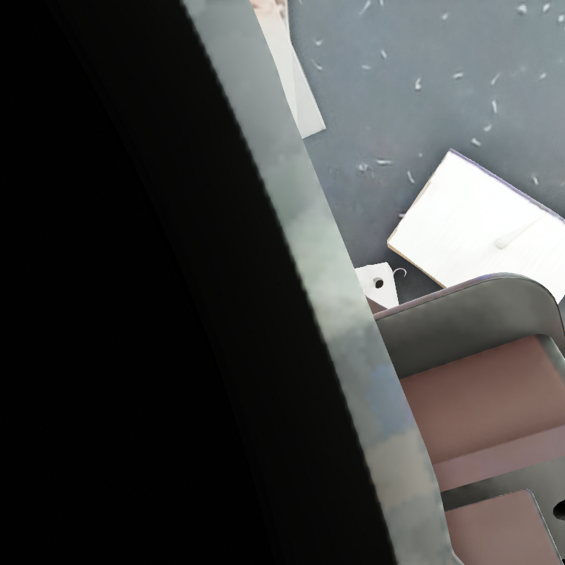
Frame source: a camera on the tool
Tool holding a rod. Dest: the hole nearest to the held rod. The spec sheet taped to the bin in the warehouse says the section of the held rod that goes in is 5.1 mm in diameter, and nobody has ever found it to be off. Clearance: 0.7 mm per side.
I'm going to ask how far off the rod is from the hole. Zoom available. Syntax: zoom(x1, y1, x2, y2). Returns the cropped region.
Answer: zoom(320, 230, 420, 330)
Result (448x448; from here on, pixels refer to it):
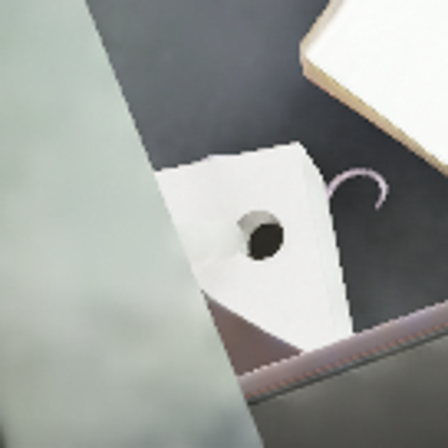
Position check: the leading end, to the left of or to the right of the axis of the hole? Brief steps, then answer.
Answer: Leading end at (223, 239), hole at (258, 234)
Gap along the axis ≈ 0.3 mm
Pushed straight in, it lands at (224, 239)
Its miss has a component of 35.0 px to the left
Scale that way ≈ 7.96 px/mm
Offset = 35.0 / 7.96 = 4.4 mm
=> Left
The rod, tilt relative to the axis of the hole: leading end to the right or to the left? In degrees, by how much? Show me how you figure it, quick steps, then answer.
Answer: Leading end at (223, 239)
50 mm back along its center line: (190, 247)
If it were straight, that would be at (175, 200)
The difference has a component of 14.2 px to the right
At about 9.18 px/mm, that's 14.2 / 9.18 = 1.5 mm
Its rear end leans asin(1.5 / 50) = 2° that way, so its leading end points to the left
=> Left, 2°
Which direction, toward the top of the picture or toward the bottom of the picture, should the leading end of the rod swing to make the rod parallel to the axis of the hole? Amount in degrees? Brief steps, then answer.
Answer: Leading end at (223, 239)
50 mm back along its center line: (190, 247)
If it were straight, that would be at (175, 200)
The difference has a component of 46.7 px toward the bottom of the picture
At about 9.13 px/mm, that's 46.7 / 9.13 = 5.1 mm
Its rear end leans asin(5.1 / 50) = 6° that way, so its leading end points toward the top of the picture
=> Down, 6°
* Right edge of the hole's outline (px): (284, 234)
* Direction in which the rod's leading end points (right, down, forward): [0.21, -0.02, 0.98]
